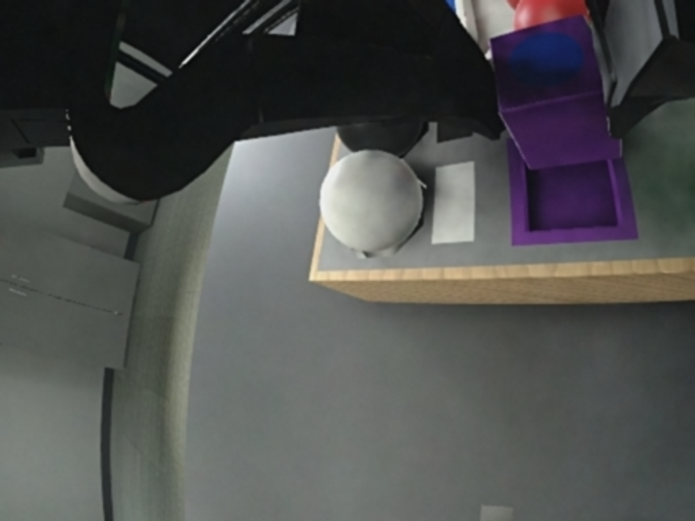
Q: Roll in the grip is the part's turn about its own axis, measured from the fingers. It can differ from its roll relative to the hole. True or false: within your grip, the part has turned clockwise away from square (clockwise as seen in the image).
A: False
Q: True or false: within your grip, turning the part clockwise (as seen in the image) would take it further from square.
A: False
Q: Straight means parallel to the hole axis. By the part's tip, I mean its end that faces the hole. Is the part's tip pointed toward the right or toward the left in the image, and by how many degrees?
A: Toward the right, 5°
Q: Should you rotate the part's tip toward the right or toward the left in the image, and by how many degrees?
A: Toward the left, 5°
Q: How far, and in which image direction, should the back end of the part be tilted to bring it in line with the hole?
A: 5° to the right
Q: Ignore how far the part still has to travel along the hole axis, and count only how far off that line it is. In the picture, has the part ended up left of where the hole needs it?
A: No
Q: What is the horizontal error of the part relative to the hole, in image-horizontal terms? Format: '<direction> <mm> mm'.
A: right 2 mm
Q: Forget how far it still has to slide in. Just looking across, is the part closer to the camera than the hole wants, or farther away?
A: farther away
